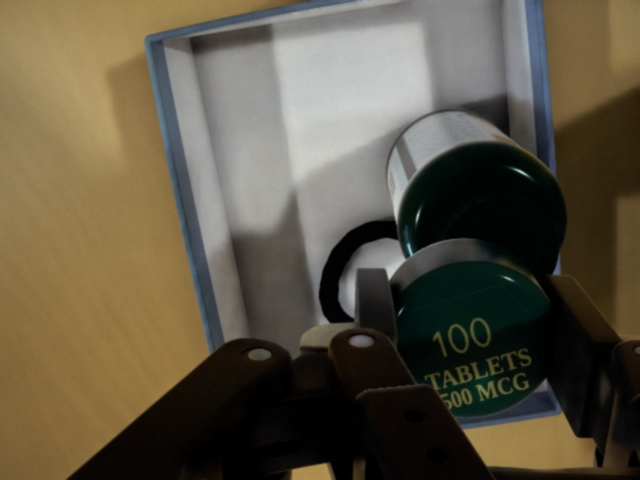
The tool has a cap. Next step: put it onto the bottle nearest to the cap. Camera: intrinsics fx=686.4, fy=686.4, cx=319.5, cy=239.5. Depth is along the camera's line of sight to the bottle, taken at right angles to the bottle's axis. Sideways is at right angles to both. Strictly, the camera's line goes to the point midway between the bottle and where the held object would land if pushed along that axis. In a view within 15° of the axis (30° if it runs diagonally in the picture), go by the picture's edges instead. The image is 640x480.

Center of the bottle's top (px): [499, 254]
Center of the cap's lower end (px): [459, 312]
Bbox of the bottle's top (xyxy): [441, 198, 559, 307]
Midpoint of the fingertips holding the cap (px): [458, 306]
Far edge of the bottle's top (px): [522, 302]
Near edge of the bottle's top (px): [476, 203]
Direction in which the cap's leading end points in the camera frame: [0.05, -0.34, 0.94]
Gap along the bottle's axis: 16 mm
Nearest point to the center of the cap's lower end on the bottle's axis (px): [513, 276]
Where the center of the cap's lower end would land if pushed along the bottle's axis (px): [450, 287]

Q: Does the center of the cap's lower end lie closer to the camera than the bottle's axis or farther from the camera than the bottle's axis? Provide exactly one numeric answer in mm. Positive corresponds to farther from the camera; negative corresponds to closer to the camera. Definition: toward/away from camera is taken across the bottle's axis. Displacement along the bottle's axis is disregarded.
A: 3

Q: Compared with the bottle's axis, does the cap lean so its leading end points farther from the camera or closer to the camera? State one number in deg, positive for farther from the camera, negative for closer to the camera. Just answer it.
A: -1
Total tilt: 2°
